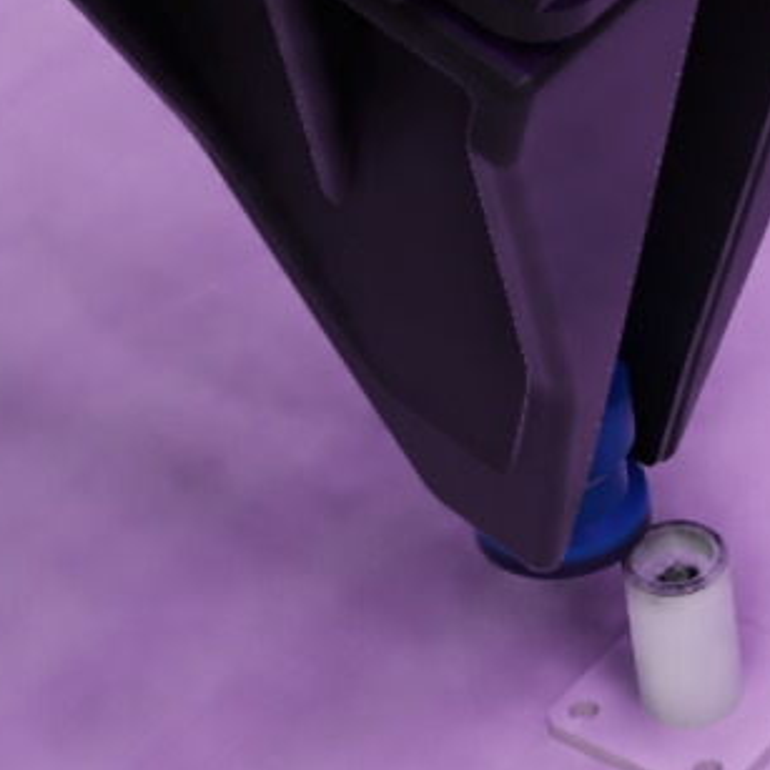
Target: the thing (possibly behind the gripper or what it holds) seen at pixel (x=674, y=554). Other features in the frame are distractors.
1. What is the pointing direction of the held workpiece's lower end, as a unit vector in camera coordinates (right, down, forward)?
[0.14, 0.76, 0.63]
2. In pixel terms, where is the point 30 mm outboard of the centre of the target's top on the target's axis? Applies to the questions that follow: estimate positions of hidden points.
(636, 265)
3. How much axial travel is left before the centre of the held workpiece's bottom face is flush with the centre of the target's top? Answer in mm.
2.2 mm
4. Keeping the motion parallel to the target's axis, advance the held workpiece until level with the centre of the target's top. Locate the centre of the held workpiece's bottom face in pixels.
(566, 544)
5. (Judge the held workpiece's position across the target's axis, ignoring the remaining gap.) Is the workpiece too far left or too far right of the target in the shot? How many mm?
Left, 8.3 mm
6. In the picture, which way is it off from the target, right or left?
left
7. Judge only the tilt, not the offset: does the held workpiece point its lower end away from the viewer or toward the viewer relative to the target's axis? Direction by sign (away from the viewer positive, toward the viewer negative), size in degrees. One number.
-1
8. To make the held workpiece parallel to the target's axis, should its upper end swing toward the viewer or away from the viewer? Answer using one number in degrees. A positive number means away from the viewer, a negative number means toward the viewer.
-1
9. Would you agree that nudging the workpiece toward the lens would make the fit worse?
No
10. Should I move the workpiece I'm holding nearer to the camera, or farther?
I should move it nearer.
